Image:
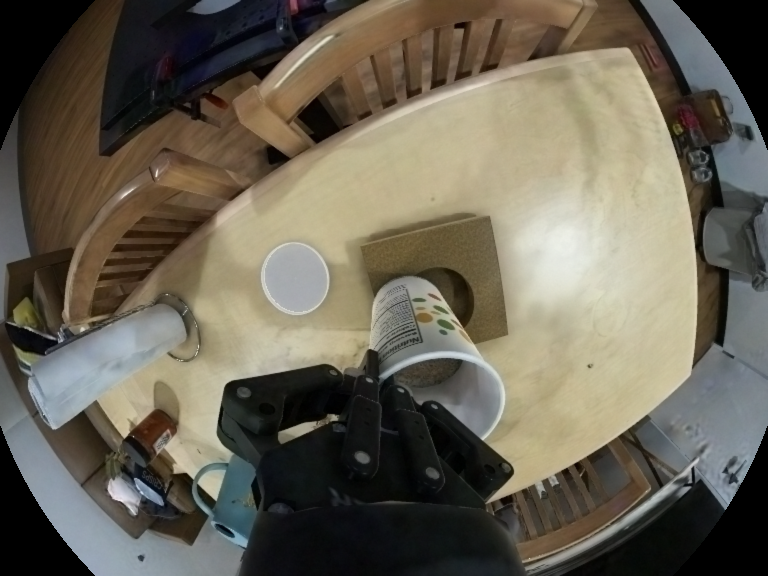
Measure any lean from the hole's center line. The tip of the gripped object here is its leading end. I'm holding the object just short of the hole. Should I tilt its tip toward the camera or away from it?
Away from the camera.
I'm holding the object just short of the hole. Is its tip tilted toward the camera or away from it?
Toward the camera.
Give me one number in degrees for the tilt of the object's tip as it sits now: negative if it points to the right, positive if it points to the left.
+2.4°
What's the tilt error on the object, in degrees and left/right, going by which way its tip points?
2.4° left
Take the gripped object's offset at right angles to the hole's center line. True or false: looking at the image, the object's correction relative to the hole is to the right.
True
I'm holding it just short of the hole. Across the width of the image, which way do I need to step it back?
To the right.
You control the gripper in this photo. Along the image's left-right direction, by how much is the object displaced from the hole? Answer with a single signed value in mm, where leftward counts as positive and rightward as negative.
+34 mm
